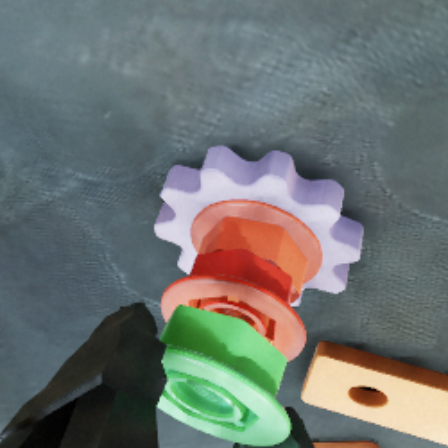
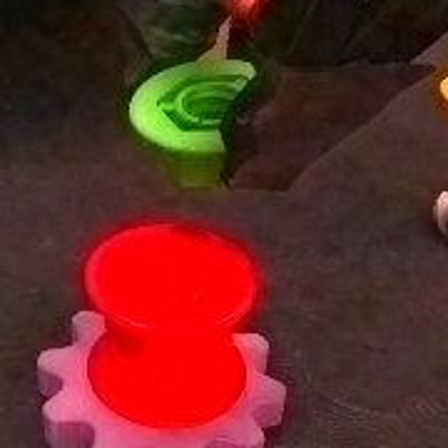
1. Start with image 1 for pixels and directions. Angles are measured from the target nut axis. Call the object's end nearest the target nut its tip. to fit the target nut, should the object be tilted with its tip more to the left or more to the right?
left

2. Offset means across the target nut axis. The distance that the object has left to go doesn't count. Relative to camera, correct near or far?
Far

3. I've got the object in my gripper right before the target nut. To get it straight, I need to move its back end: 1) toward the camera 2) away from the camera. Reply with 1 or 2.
1

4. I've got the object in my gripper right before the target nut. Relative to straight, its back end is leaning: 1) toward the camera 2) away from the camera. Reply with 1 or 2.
2
